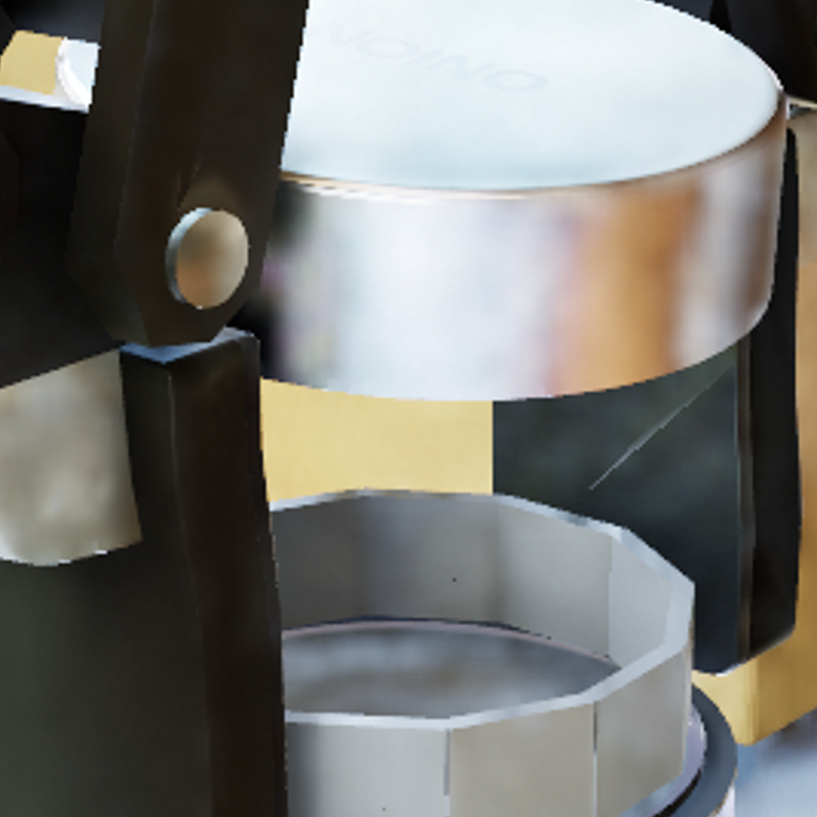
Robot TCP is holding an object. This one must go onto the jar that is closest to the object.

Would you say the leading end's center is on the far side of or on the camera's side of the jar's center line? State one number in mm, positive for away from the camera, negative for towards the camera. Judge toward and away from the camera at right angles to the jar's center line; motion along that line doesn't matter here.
-0.2
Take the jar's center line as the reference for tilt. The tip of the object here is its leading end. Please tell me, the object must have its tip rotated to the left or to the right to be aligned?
To the right.
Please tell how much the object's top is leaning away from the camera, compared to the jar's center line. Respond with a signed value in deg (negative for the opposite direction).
-2
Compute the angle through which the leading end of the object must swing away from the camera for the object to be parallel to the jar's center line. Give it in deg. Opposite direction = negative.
-2
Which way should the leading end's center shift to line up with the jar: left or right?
left
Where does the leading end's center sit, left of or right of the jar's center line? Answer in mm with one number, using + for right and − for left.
0.8
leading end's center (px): x=416, y=261
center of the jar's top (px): x=401, y=600
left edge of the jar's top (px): x=101, y=599
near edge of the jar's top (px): x=400, y=729
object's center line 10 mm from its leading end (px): x=424, y=105
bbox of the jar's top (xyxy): [101, 488, 694, 728]
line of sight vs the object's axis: 69°
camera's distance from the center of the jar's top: 26.3 cm
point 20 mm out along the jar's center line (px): x=402, y=301
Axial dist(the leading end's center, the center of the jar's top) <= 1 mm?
no
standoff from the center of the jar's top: 22.7 mm
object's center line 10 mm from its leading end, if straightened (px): x=417, y=103
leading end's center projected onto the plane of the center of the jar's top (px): x=414, y=601
